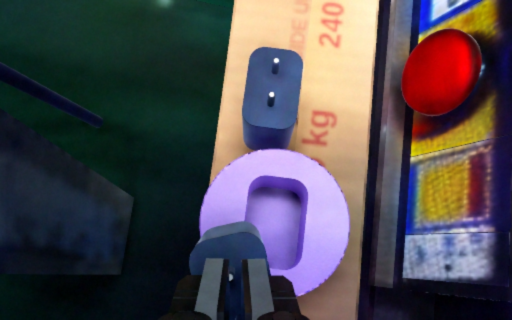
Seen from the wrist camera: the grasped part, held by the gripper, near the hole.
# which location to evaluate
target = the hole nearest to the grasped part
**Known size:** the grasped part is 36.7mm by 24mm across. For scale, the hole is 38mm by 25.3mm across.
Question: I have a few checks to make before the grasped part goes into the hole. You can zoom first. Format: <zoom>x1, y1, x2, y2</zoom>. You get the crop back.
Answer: <zoom>100, 80, 340, 320</zoom>
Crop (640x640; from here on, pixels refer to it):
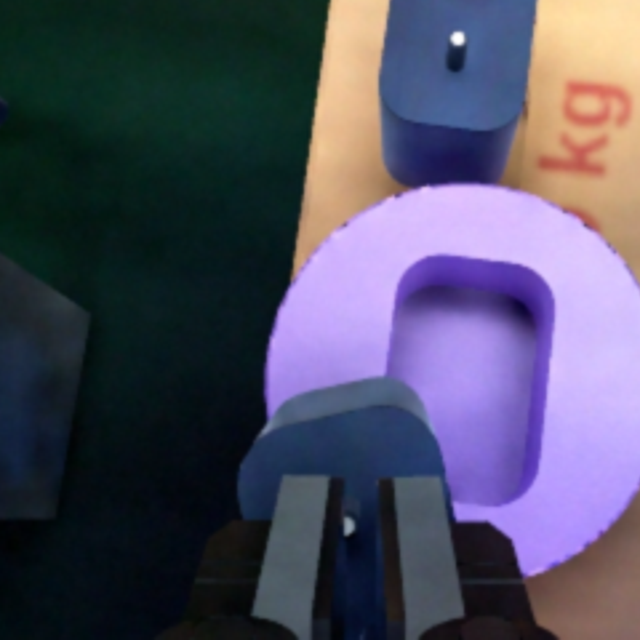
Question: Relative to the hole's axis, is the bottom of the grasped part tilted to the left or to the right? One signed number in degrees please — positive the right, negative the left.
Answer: -0.9
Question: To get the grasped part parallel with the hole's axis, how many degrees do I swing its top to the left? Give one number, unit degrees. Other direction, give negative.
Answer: 0.9
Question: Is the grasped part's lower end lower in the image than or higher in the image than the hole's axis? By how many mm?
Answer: 19.4 mm lower
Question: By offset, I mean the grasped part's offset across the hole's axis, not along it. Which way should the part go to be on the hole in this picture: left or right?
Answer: right
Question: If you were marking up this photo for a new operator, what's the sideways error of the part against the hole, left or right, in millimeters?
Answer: Left, 15.6 mm
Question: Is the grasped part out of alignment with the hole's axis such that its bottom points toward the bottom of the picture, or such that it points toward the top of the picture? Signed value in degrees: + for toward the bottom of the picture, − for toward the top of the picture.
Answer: -9.8
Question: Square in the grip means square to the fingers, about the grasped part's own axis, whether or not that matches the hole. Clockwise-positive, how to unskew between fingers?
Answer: +12.8°
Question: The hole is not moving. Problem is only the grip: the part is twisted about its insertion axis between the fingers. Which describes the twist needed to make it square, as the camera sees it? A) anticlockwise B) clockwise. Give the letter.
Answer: B
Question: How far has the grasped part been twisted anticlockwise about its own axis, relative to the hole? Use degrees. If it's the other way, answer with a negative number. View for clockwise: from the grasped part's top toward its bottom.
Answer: 19.6
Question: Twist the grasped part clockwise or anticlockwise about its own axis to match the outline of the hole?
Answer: Clockwise
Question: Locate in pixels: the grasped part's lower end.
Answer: (364, 505)
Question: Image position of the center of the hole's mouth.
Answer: (466, 378)
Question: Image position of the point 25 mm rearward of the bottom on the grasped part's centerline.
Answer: (362, 536)
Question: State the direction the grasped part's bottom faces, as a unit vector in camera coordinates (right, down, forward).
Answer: [-0.03, 0.04, 1.00]
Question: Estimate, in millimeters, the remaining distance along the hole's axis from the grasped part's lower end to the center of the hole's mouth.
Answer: Unclear when looking along the axis: roughly 0 to 17 mm. A side view would settle it.
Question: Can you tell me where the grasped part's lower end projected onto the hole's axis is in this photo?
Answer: (468, 374)
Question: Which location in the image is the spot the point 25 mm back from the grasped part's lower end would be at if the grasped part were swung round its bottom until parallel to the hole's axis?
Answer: (359, 503)
